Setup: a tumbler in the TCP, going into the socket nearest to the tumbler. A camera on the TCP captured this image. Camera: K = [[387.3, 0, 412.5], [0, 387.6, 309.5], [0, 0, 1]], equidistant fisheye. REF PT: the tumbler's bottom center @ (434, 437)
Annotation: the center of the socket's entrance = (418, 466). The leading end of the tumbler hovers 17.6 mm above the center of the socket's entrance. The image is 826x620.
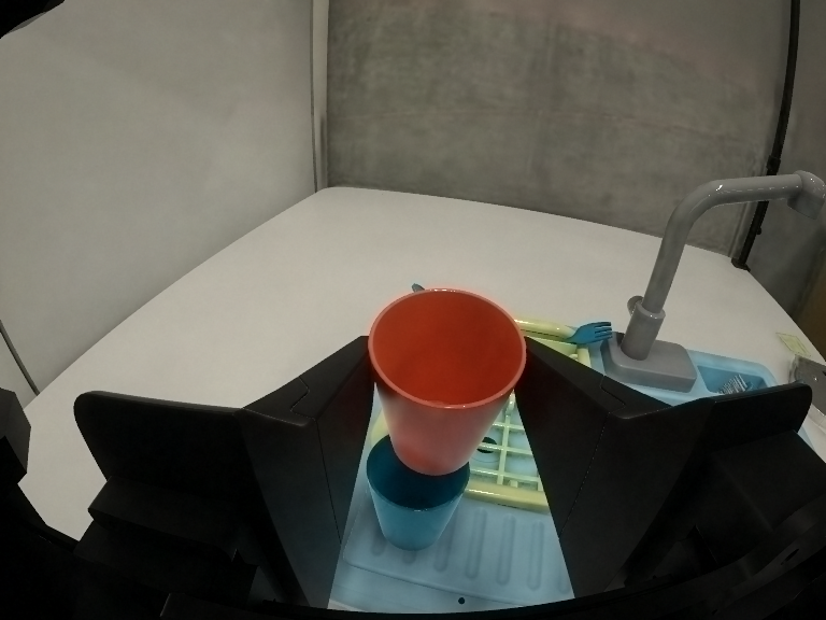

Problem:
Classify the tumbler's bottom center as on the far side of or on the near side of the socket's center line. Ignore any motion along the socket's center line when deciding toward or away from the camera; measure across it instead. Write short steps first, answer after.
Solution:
Bottom at (434, 437), socket at (418, 466)
Gap along the axis ≈ 17.6 mm
Pushed straight in, it lands at (430, 464)
Its miss has a component of 3.3 px to the far side
Scale that way ≈ 2.05 px/mm
Offset = 3.3 / 2.05 = 1.6 mm
=> Far side
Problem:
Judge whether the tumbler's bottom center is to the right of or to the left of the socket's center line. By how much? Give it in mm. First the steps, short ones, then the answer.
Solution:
Bottom at (434, 437), socket at (418, 466)
Gap along the axis ≈ 17.6 mm
Pushed straight in, it lands at (430, 464)
Its miss has a component of 11.7 px right
Scale that way ≈ 2.55 px/mm
Offset = 11.7 / 2.55 = 4.6 mm
=> 4.6 mm right
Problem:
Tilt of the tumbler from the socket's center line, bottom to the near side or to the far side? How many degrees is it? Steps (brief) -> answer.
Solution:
If it were straight, the tumbler would be seen about 39° from end-on
It's seen about 28° from end-on
Its upper end leans 39 - 28 = 11° to the near side, so its bottom points to the far side
=> 11° to the far side
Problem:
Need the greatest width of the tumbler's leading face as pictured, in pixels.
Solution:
85
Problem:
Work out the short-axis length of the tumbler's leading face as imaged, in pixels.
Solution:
74
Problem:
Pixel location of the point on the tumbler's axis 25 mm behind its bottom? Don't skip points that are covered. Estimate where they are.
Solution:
(439, 400)
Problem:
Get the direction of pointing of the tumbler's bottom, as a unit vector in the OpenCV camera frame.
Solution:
[-0.03, 0.72, 0.69]
